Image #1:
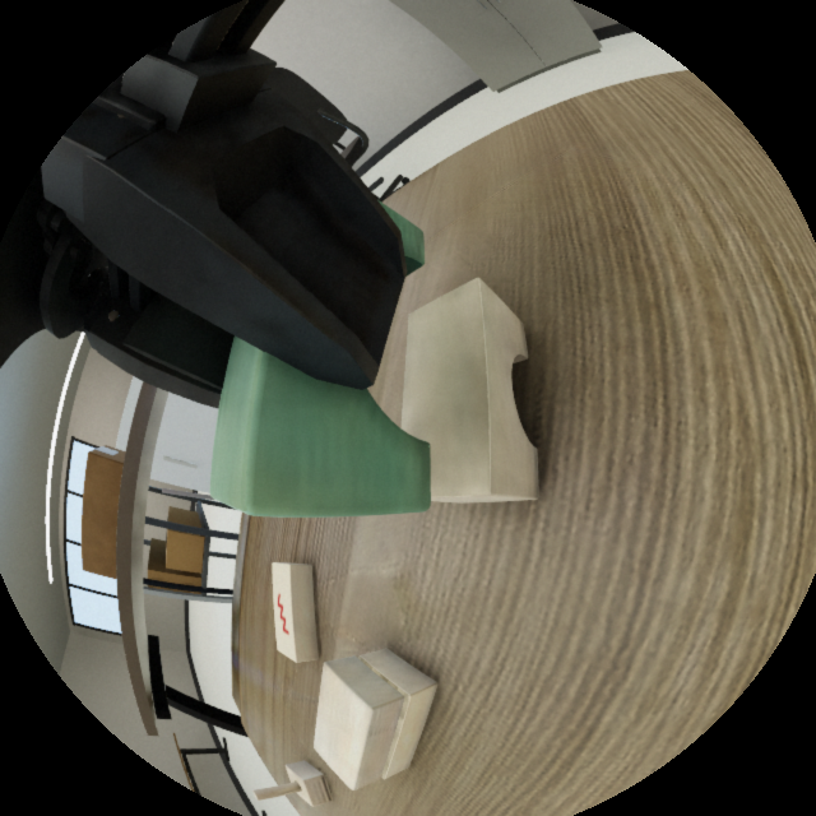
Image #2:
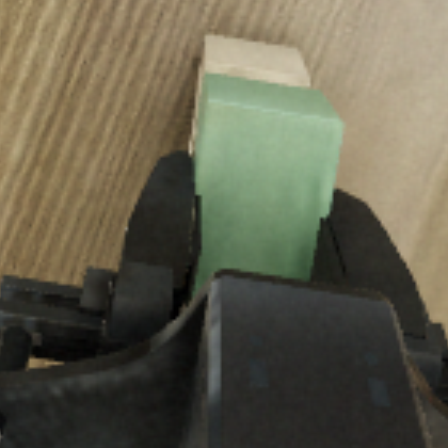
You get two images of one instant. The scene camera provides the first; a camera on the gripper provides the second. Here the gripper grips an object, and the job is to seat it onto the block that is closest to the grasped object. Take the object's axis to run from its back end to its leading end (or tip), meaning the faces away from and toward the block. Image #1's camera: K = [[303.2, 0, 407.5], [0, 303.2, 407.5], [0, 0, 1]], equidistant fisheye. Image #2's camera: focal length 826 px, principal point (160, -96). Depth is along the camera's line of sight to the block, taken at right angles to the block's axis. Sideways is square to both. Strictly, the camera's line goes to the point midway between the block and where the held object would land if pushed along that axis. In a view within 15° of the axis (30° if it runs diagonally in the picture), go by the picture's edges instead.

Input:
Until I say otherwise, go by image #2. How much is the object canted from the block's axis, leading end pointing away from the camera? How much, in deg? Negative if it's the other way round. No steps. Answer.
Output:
+5

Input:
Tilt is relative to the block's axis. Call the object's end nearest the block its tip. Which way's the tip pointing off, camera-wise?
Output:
Away from the camera.
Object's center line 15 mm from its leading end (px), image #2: (248, 221)
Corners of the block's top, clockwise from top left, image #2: (204, 60), (312, 77), (275, 285), (171, 267)
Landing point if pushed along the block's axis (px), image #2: (240, 159)

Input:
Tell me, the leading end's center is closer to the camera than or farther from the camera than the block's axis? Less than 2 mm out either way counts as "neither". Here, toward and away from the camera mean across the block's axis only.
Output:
Closer

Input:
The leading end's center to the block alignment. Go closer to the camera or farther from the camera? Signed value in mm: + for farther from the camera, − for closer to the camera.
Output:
+4.3
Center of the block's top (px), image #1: (440, 381)
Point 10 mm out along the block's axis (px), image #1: (414, 367)
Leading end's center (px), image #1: (378, 363)
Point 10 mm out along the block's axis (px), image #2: (242, 190)
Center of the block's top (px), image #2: (240, 174)
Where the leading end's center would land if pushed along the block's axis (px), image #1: (442, 394)
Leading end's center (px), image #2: (243, 196)
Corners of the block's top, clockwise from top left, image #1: (407, 313), (479, 274), (491, 496), (394, 499)

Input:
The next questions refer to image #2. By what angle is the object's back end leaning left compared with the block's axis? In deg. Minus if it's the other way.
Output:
-2

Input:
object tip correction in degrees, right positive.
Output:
2
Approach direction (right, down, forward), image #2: [0.05, -0.12, 0.99]
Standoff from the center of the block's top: 21.8 mm

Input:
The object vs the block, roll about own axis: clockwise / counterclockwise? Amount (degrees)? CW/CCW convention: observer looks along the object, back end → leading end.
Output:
0°
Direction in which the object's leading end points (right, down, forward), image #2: [0.03, -0.04, 1.00]
